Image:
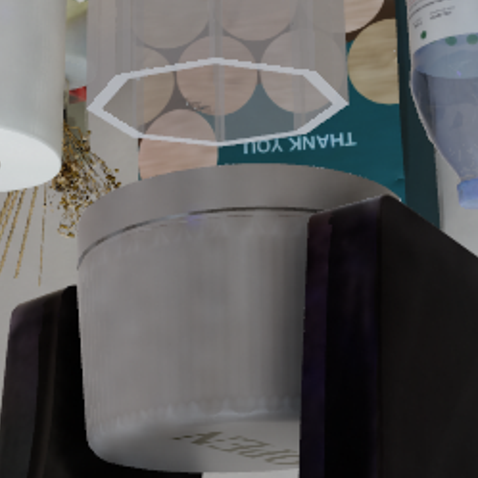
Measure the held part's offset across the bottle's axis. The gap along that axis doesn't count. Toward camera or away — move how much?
2.3 mm away from the camera.

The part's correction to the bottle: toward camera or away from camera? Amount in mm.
Away from camera, 2.3 mm.

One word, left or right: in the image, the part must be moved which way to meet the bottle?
left

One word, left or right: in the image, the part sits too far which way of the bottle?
right

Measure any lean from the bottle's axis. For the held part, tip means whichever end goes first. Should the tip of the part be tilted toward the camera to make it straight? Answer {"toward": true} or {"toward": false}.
{"toward": true}

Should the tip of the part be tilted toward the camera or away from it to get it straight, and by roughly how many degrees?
Toward the camera, 5°

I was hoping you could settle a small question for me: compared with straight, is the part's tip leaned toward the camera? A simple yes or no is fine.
No
